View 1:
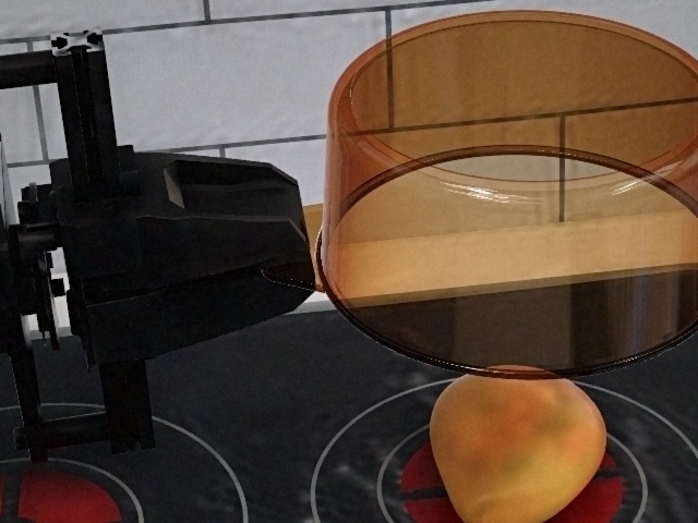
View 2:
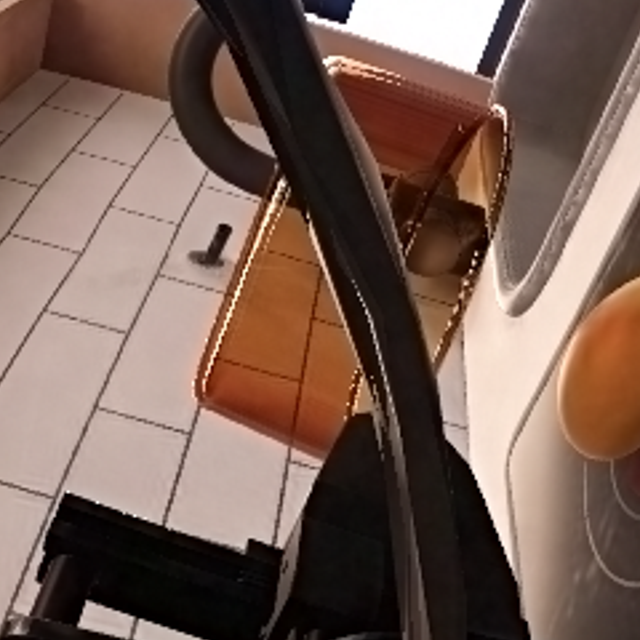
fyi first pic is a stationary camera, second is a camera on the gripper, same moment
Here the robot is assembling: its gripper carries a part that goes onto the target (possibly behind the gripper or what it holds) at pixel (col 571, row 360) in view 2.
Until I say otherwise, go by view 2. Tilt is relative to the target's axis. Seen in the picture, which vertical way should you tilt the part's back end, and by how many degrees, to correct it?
Down, 4.7°
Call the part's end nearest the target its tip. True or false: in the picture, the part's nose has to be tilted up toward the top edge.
True
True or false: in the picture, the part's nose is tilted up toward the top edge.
False
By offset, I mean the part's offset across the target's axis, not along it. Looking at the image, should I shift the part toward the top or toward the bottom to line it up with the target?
Shift it toward the bottom of the image.
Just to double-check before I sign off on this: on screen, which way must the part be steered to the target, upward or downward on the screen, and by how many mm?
Downward, 4.7 mm
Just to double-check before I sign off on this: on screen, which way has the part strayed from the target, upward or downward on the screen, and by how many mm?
Upward, 4.7 mm
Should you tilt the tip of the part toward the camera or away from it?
toward
